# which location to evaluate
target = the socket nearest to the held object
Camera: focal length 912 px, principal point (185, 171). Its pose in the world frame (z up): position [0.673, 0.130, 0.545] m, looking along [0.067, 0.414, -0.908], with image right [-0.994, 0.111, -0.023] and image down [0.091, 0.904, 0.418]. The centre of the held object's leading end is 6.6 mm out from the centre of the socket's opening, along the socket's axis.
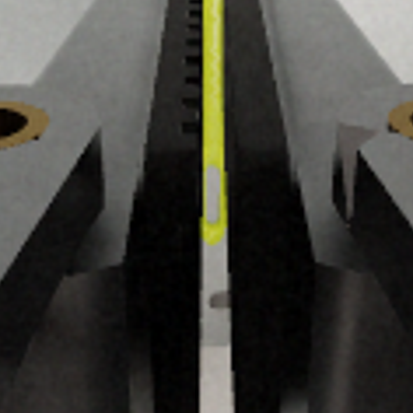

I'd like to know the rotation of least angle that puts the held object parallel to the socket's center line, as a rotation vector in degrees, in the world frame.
[0, 0, 6]
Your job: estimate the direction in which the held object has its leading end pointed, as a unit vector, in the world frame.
[0.10, 0.99, 0.00]
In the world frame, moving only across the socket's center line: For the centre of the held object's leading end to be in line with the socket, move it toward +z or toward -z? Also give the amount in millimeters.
+z, 3.9 mm
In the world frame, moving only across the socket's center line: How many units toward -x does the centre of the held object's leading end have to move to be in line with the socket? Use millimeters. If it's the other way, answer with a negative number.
1.8
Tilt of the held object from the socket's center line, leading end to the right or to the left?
left
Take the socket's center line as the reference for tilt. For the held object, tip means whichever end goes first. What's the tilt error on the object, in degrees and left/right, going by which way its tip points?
6° left
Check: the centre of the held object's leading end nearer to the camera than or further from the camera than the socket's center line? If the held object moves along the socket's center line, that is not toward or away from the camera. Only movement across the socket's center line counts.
further
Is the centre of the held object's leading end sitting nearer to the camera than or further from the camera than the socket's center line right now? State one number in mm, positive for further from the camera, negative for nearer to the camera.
4.0
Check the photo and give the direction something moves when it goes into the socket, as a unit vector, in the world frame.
[0.00, 1.00, 0.00]
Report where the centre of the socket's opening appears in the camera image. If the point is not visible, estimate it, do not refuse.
(230, 299)
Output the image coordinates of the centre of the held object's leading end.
(212, 243)
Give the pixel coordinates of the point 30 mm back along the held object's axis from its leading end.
(213, 29)
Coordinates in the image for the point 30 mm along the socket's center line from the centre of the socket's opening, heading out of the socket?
(207, 91)
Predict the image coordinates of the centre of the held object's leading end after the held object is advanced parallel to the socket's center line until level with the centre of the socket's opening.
(216, 285)
